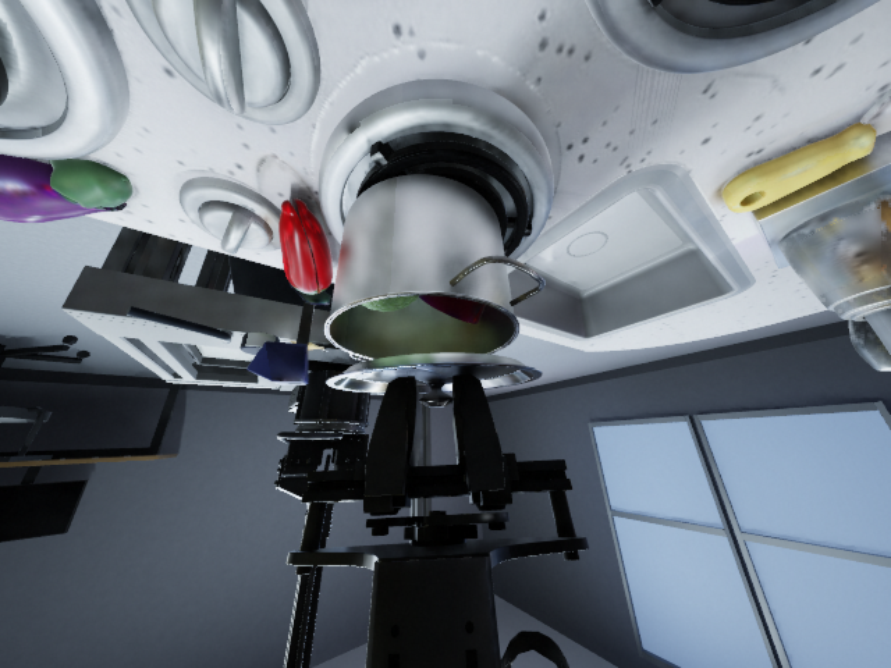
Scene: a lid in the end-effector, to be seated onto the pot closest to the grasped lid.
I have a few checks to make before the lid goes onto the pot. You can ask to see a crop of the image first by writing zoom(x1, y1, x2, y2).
zoom(220, 150, 650, 580)
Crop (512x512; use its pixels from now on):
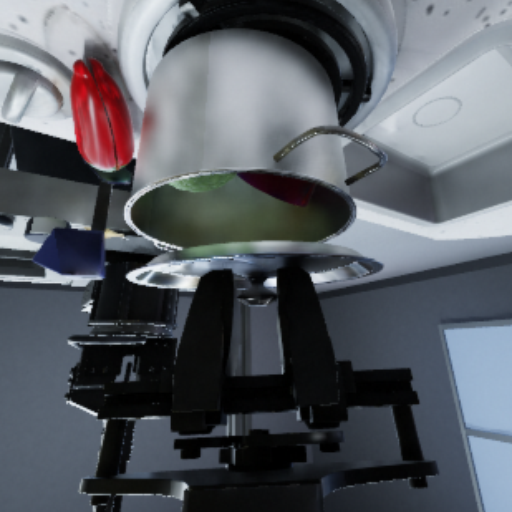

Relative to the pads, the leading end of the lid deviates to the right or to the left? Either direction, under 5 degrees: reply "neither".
neither

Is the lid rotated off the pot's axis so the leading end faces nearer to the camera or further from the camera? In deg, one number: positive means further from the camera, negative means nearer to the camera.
-4.4
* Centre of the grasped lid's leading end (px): [256, 264]
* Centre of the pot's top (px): [243, 226]
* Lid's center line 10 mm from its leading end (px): [257, 289]
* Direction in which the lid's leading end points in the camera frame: [-0.04, -0.95, 0.30]
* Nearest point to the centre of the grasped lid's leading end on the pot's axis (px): [243, 263]
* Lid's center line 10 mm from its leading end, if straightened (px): [257, 289]
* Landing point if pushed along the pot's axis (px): [256, 228]
